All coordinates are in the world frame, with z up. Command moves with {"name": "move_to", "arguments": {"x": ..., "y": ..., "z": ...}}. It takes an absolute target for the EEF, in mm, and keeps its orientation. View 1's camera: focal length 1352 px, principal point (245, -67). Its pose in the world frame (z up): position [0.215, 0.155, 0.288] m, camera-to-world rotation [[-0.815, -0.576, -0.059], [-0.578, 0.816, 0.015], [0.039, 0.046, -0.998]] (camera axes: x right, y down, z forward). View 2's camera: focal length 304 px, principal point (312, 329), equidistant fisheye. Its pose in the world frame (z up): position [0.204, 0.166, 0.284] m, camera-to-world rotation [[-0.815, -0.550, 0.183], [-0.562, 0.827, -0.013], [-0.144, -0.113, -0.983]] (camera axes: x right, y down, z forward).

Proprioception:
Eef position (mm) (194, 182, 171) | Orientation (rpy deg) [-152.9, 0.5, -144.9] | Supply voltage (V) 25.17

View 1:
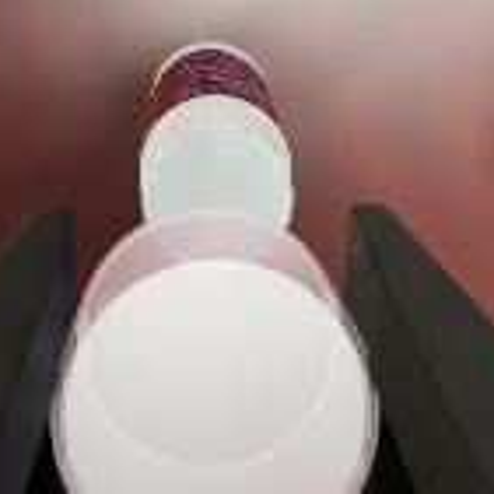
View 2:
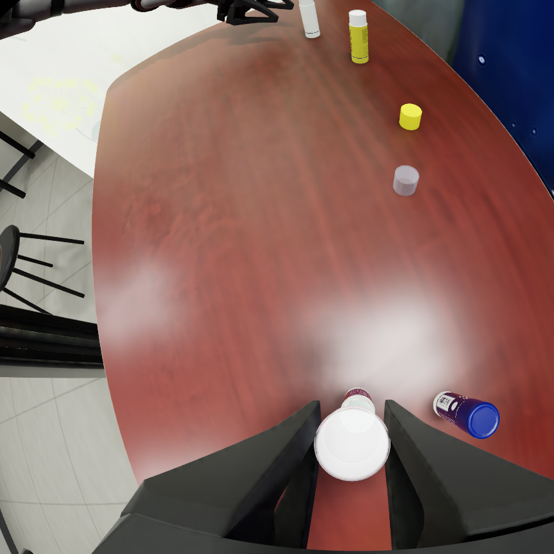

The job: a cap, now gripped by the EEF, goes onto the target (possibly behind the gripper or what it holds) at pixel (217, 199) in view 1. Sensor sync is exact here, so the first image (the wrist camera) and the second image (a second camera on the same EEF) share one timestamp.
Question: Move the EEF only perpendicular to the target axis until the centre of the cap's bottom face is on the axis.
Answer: {"name": "move_to", "arguments": {"x": 190, "y": 185, "z": 171}}
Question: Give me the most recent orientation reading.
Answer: [-152.9, 0.5, -144.9]
